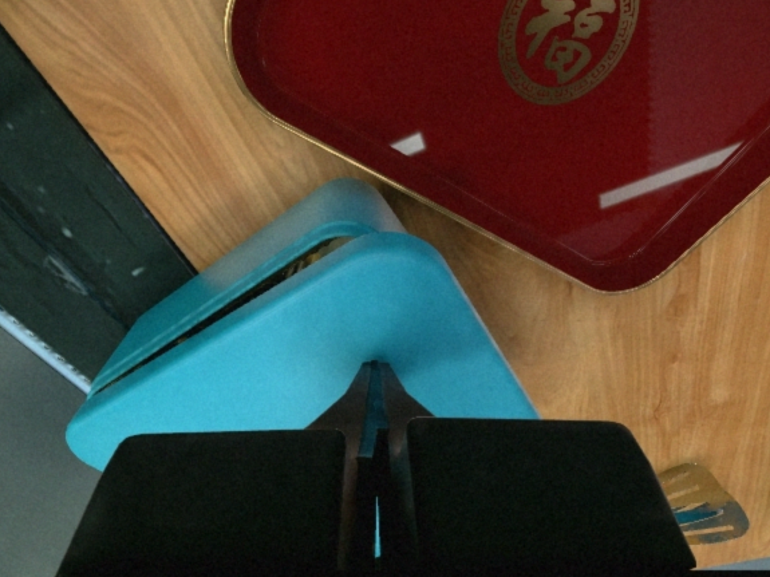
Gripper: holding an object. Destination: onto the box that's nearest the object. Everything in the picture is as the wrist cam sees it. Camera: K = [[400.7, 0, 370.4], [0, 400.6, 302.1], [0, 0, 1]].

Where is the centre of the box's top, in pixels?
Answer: (319, 427)
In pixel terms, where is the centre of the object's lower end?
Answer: (341, 447)
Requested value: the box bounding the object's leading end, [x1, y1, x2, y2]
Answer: [55, 203, 575, 559]
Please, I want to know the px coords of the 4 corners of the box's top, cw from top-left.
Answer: (68, 403), (356, 211), (535, 448), (300, 536)
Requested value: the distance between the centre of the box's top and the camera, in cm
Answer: 23.4 cm
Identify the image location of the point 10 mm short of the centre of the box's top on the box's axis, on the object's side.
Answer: (317, 443)
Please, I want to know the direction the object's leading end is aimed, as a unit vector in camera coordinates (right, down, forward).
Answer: [-0.03, -0.59, 0.81]
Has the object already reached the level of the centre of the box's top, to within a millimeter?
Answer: no
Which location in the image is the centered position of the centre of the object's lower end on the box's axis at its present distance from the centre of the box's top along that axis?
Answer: (316, 457)
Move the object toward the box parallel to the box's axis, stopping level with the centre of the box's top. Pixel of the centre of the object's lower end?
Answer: (342, 418)
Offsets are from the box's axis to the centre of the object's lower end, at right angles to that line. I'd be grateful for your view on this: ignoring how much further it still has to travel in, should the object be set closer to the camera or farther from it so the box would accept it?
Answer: farther
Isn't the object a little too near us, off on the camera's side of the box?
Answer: Yes
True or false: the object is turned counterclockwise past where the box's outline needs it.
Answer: False
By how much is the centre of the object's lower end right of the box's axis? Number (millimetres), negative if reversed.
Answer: 12.2
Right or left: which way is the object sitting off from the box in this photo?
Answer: right
